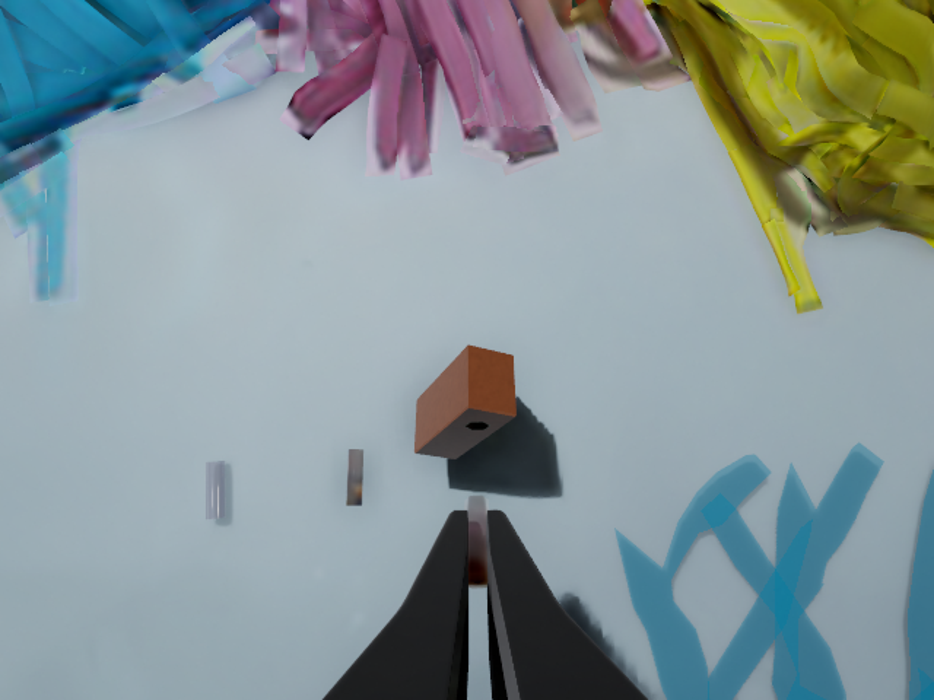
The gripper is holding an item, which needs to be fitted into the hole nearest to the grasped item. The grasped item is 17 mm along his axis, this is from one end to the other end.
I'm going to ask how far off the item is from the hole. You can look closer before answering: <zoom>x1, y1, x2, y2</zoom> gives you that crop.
<zoom>370, 360, 650, 640</zoom>
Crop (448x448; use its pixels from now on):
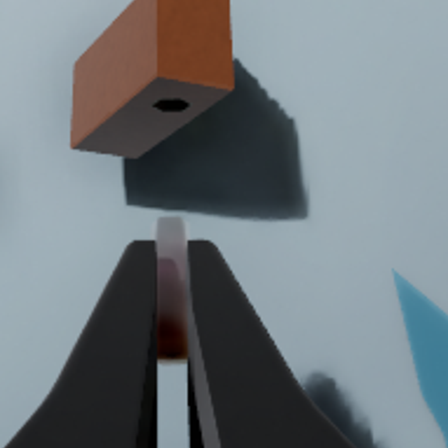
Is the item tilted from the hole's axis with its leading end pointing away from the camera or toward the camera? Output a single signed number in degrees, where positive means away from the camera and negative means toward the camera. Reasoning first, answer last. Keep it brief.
If it were straight, the item would be seen about 76° from end-on
It's seen about 64° from end-on
Its back end leans 76 - 64 = 12° toward the camera, so its leading end points away from the camera
=> 12
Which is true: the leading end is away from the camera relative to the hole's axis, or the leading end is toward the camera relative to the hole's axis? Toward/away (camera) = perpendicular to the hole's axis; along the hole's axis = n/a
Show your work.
Leading end at (170, 224), hole at (171, 105)
Gap along the axis ≈ 19.5 mm
Pushed straight in, it lands at (169, 84)
Its miss has a component of 20.9 px toward the camera
Scale that way ≈ 2.64 px/mm
Offset = 20.9 / 2.64 = 7.9 mm
=> toward
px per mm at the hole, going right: 6.8
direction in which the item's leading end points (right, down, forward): [0.00, -0.75, 0.66]
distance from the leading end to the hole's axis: 7.9 mm
